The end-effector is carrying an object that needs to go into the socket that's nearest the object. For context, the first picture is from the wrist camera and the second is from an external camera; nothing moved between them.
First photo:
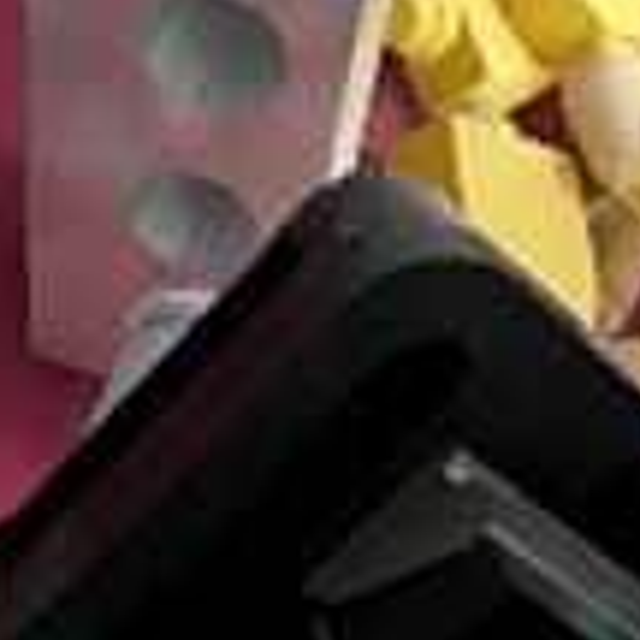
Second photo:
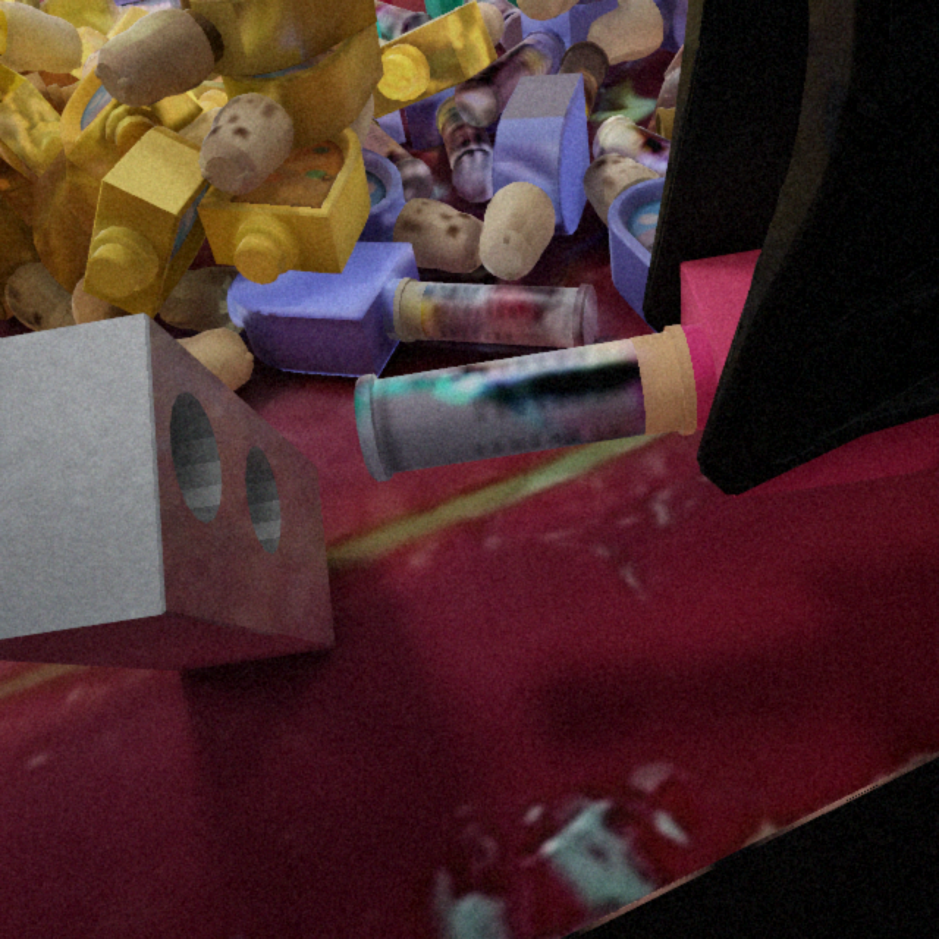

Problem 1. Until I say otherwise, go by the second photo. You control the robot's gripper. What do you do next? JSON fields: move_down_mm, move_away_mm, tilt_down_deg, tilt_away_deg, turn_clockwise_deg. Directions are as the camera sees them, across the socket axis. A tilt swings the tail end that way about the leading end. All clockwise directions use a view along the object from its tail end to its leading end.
{"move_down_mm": 11.6, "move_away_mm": 3.1, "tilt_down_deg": 0, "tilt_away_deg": 1, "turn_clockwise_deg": 0}
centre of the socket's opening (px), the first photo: (191, 223)
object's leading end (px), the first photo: (206, 336)
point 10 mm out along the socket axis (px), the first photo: (172, 266)
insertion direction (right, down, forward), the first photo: [0.30, -0.64, 0.71]
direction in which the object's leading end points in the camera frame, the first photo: [0.31, -0.63, 0.71]
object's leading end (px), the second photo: (366, 429)
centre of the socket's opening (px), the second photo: (264, 499)
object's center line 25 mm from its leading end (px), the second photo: (481, 411)
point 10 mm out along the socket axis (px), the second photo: (308, 492)
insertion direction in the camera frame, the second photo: [-0.99, 0.16, 0.07]
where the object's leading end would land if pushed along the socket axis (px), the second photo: (251, 448)
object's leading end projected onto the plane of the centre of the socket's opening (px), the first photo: (254, 216)
